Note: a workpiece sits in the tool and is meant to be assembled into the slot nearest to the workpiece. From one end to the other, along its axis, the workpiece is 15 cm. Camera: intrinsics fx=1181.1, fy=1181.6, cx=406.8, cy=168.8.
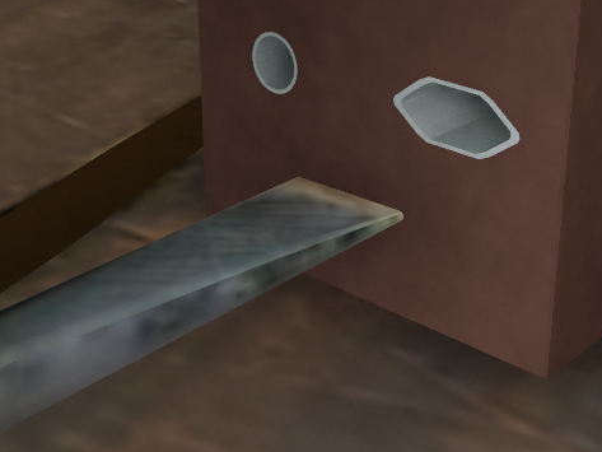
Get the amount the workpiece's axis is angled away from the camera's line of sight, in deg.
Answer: 47°

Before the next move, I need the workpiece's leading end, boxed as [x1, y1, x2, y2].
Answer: [296, 174, 403, 222]

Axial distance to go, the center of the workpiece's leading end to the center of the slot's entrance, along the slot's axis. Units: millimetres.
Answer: 27 mm

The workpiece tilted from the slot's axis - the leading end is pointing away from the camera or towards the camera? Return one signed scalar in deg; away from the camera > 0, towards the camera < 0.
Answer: 0

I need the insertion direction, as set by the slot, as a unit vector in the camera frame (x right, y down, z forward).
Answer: [0.63, -0.28, 0.72]

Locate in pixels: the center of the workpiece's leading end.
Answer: (348,197)

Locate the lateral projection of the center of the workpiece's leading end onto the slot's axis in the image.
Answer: (317,175)

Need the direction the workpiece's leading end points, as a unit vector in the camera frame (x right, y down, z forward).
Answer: [0.62, -0.31, 0.72]

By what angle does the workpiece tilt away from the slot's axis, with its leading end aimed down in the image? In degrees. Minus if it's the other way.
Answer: -1

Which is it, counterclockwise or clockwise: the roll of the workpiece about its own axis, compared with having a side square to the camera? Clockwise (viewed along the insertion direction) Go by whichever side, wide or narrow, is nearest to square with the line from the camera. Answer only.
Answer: clockwise

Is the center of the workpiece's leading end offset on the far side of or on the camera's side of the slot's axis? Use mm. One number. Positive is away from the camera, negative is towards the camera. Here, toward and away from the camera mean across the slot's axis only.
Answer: -3
